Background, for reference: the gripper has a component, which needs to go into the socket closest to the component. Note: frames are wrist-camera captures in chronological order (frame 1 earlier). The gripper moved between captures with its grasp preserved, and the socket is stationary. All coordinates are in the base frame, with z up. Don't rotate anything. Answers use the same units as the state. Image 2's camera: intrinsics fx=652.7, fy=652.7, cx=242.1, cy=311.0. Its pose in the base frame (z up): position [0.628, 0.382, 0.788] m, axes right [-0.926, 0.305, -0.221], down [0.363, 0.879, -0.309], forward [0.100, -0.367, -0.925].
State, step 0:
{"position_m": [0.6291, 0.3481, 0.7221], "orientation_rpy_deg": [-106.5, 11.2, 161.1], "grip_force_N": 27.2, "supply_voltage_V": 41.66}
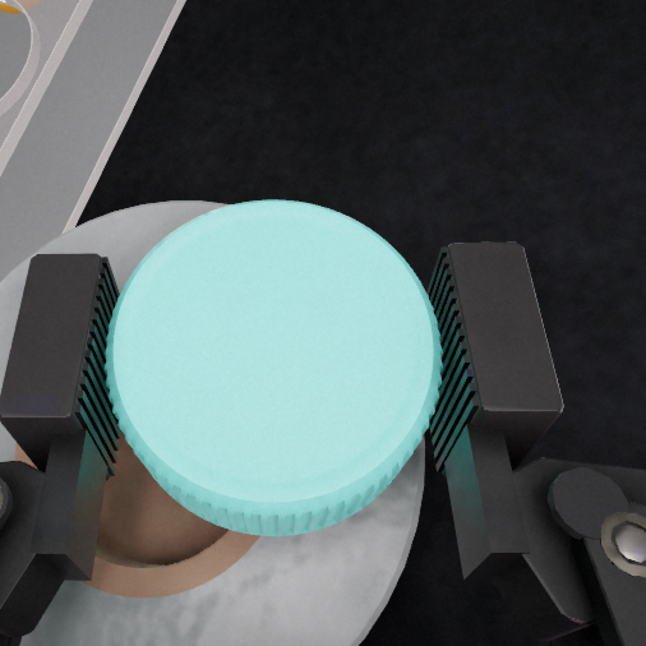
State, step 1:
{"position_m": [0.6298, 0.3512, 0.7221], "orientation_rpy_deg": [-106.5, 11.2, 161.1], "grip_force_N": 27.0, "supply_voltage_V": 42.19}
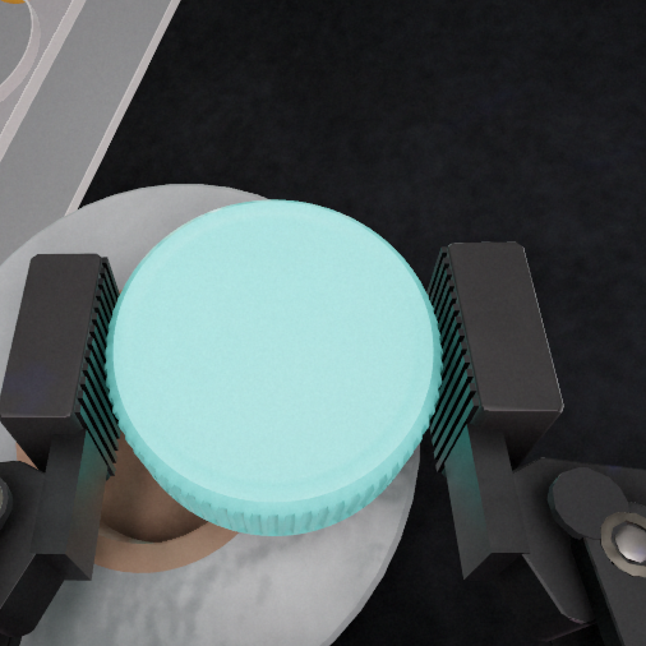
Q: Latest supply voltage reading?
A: 42.19 V
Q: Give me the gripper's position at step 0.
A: [0.6291, 0.3481, 0.7221]
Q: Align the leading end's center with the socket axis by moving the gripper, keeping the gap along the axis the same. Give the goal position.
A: [0.6508, 0.3452, 0.7221]
